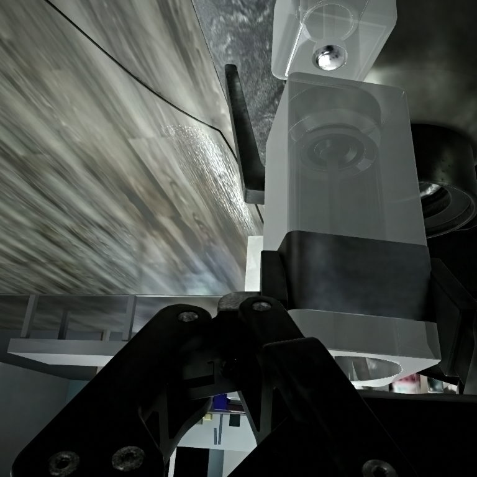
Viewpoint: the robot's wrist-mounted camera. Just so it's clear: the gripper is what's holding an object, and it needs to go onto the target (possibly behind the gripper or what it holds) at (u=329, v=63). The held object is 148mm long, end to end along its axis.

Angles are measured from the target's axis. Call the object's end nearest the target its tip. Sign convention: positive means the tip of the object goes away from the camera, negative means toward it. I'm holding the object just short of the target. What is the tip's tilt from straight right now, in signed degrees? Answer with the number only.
4

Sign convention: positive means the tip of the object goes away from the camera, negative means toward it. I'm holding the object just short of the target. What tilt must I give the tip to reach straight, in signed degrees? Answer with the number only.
-4

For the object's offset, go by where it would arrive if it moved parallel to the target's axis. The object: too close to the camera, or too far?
Too close

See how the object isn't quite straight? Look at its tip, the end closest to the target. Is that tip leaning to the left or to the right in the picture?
Left

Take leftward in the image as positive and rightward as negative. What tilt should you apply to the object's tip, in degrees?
-2°

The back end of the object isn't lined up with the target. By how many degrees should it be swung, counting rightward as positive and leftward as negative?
-2°

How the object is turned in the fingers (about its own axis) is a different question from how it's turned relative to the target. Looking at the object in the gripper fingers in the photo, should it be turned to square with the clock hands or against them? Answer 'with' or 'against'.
against
